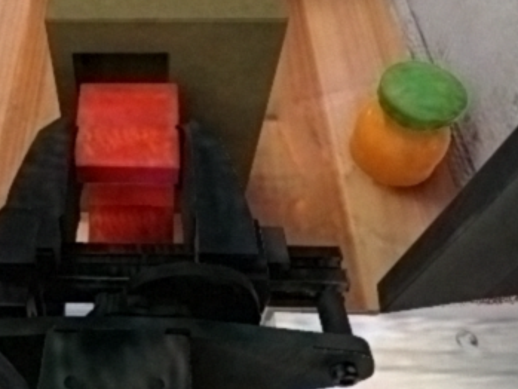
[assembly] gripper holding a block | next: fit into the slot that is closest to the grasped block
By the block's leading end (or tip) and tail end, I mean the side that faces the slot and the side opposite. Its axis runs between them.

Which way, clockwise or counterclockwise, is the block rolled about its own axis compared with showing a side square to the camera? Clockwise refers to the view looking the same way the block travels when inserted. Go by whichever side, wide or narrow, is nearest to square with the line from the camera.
counterclockwise
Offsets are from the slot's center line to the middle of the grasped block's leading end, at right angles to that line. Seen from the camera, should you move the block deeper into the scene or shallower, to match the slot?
Shallower
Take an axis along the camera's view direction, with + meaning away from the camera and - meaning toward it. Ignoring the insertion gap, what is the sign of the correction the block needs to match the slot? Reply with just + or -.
-
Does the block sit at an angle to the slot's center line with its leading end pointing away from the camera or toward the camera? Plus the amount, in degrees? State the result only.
toward, 0.4 deg
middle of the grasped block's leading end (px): (131, 141)
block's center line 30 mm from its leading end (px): (128, 222)
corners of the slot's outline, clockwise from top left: (71, 52), (170, 52), (164, 167), (86, 167)
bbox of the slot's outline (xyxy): [71, 52, 170, 167]
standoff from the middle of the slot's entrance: 8.2 mm
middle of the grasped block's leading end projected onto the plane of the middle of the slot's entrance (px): (131, 122)
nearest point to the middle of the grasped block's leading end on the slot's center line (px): (122, 136)
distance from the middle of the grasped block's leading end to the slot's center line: 4.0 mm
